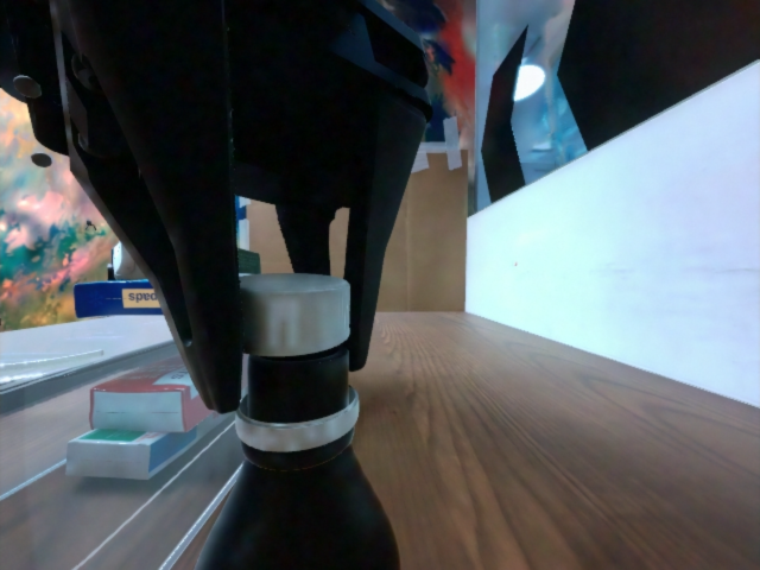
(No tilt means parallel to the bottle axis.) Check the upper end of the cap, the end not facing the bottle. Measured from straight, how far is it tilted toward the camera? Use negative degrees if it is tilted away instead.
8°
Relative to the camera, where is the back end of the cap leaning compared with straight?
Toward the camera
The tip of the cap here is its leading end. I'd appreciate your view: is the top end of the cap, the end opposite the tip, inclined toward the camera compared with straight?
Yes
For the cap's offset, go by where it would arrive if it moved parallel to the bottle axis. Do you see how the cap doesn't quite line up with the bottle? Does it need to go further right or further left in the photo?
It needs to go further right.
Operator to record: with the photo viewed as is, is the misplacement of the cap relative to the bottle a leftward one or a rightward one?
Leftward
